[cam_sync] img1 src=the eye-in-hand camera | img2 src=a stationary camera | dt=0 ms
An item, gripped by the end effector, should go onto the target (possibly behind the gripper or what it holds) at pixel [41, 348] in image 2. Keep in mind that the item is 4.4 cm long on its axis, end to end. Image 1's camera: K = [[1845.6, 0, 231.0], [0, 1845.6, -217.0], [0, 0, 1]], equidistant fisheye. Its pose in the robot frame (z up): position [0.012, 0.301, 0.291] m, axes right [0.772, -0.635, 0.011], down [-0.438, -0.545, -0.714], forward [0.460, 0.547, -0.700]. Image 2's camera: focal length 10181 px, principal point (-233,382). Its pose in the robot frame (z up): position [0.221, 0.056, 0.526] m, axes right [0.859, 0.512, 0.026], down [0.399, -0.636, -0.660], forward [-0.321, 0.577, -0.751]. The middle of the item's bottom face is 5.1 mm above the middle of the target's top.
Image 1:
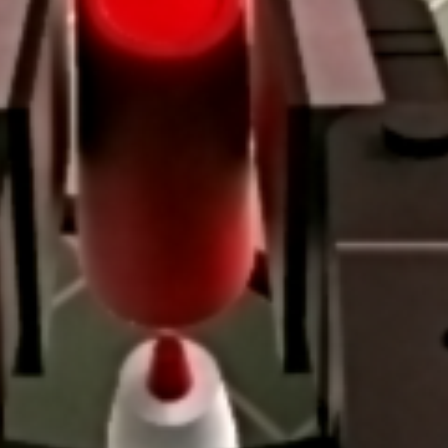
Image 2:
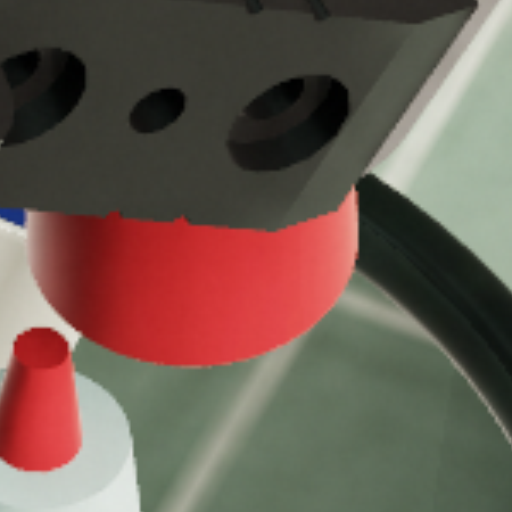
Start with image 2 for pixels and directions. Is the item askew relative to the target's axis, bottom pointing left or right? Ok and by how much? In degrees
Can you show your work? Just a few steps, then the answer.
Bottom at (191,241)
10 mm back along its center line: (190,114)
If it were straight, that would be at (202,109)
The difference has a component of 11.9 px left
At about 19.65 px/mm, that's 11.9 / 19.65 = 0.6 mm
Its upper end leans asin(0.6 / 10) = 3° that way, so its bottom points right
Answer: 3° right

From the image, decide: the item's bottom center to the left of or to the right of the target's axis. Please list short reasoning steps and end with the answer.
Bottom at (191,241), target at (41,348)
Gap along the axis ≈ 5.1 mm
Pushed straight on, it lands at (186,306)
Its miss has a component of 140.9 px right
Scale that way ≈ 19.26 px/mm
Offset = 140.9 / 19.26 = 7.3 mm
Answer: Right

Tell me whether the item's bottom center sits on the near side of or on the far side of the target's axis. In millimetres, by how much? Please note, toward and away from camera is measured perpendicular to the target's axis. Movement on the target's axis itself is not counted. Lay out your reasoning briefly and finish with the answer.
Image 2: bottom at (191,241), target at (41,348)
Image 1: bottom at (165,250), target at (168,348)
Let g be the gap along the axis, d the offset away from image 2's camera, and s the offset to the right in image 2
s ≈ 7.3 mm
In image 2 it looks 6.1 mm out along the axis: 0.66 g + 0.75 d - 0.01 s = 6.1
In image 1 it looks 0.0 mm across the axis (right is positive): -0.89 d + 0.46 s = 0.0
Solving: g = 5.1 mm, d = 3.8 mm
Answer: 3.8 mm to the far side

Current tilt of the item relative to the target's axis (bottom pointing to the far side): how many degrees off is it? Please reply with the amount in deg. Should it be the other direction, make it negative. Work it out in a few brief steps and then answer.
Bottom at (191,241)
10 mm back along its center line: (190,114)
If it were straight, that would be at (202,109)
The difference has a component of 5.2 px to the near side
At about 14.36 px/mm, that's 5.2 / 14.36 = 0.4 mm
Its upper end leans asin(0.4 / 10) = 2° that way, so its bottom points to the far side
Answer: 2
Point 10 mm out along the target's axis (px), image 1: (167,298)
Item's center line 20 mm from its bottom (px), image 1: (163,147)
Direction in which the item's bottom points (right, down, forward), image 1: [-0.02, 0.66, 0.75]
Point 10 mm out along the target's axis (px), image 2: (50,219)
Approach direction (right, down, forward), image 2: [-0.03, 0.66, 0.75]
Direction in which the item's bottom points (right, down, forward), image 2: [0.04, 0.64, 0.77]
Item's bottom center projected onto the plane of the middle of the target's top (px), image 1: (166,276)
